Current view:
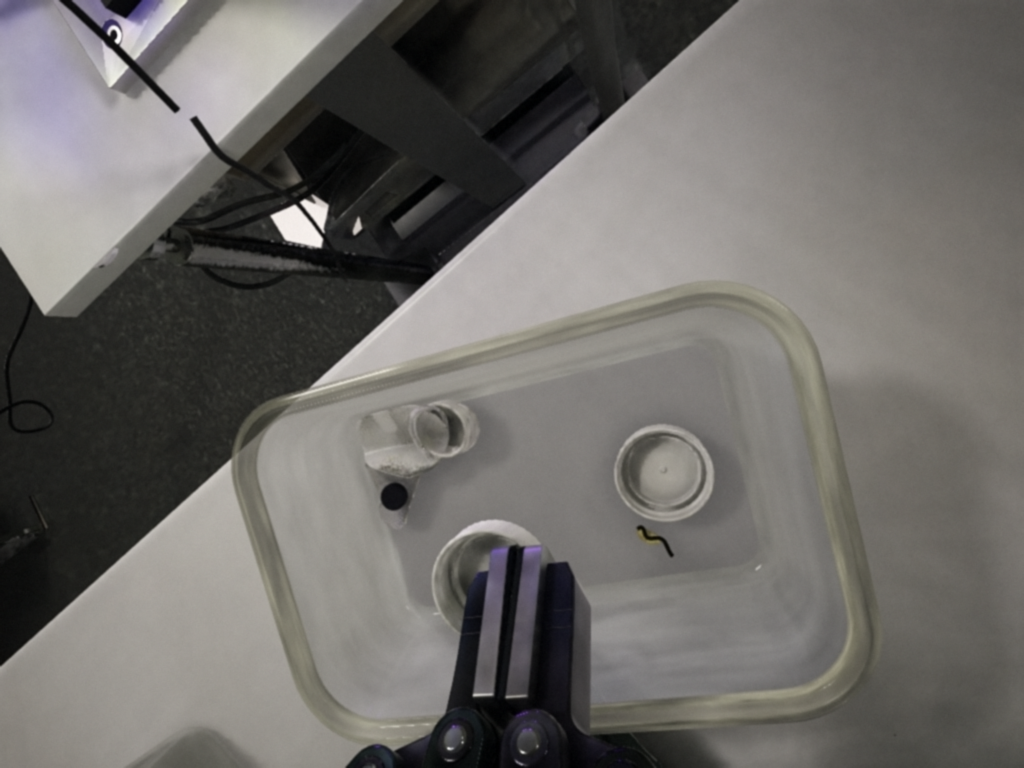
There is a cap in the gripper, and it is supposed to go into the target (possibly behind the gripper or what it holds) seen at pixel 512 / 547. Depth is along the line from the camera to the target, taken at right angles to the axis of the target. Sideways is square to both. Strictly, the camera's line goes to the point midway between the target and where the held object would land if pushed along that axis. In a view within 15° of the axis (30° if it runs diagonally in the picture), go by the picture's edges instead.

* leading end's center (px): (498, 574)
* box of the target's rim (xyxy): [221, 271, 886, 741]
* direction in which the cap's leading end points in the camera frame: [0.23, -0.07, 0.97]
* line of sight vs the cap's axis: 27°
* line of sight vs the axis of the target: 28°
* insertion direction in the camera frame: [0.25, -0.14, 0.96]
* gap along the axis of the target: 2.9 mm
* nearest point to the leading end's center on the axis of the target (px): (509, 551)
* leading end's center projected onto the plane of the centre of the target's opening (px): (501, 569)
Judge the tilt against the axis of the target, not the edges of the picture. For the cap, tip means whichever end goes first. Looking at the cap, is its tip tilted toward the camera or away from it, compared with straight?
away
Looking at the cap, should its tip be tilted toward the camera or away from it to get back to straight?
toward
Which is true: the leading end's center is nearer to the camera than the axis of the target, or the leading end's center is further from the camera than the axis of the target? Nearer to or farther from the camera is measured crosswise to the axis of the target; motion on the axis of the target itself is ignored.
further
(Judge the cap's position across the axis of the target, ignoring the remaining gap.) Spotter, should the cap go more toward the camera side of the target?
Yes
